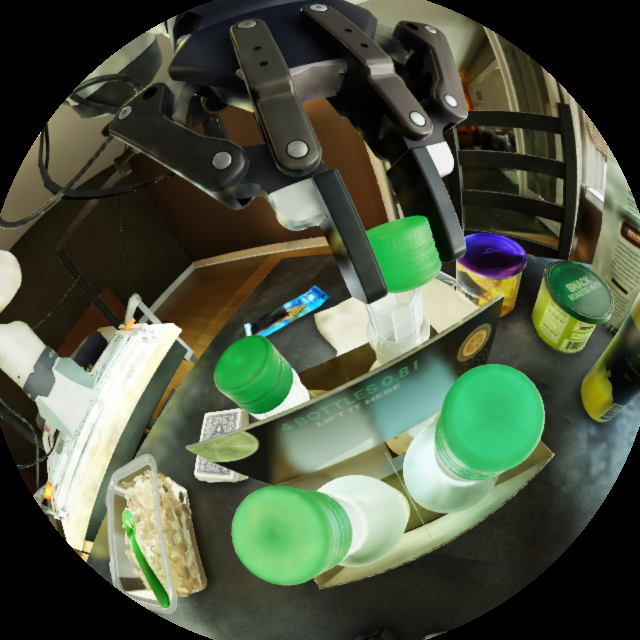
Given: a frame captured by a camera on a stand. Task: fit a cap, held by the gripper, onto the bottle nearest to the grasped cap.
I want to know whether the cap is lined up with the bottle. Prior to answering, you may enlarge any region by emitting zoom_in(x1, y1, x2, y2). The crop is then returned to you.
zoom_in(340, 180, 500, 340)
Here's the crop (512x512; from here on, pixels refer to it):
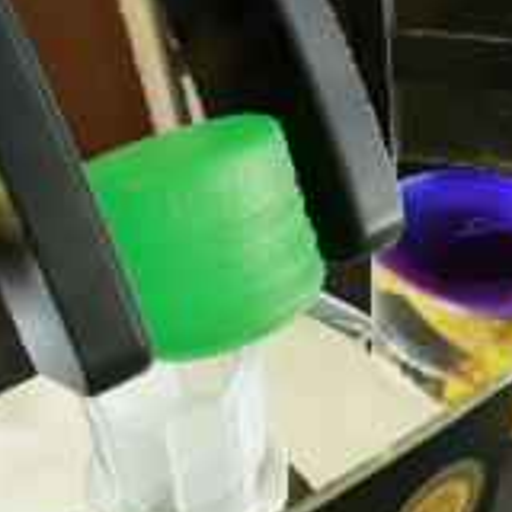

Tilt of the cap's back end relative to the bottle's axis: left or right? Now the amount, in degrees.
Left, 7°

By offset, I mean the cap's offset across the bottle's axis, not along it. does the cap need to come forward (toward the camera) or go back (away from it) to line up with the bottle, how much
forward, 3 mm

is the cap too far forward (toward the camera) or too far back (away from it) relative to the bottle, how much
too far back, 3 mm

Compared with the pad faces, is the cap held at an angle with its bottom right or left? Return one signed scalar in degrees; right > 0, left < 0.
+1

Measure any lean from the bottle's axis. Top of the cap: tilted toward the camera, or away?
Away

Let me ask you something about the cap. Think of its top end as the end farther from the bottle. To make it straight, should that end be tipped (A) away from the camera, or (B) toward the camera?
B

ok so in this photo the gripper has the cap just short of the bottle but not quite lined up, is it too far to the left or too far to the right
too far to the right

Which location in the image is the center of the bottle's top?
(163, 363)

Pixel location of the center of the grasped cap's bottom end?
(211, 311)

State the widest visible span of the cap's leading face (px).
235 px

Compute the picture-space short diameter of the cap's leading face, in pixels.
87 px

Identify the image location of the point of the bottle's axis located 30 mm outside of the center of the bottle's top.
(95, 96)

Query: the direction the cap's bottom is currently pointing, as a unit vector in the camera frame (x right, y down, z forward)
[0.41, 0.82, 0.39]

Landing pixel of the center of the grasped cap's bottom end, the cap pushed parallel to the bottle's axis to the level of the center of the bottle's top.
(215, 337)
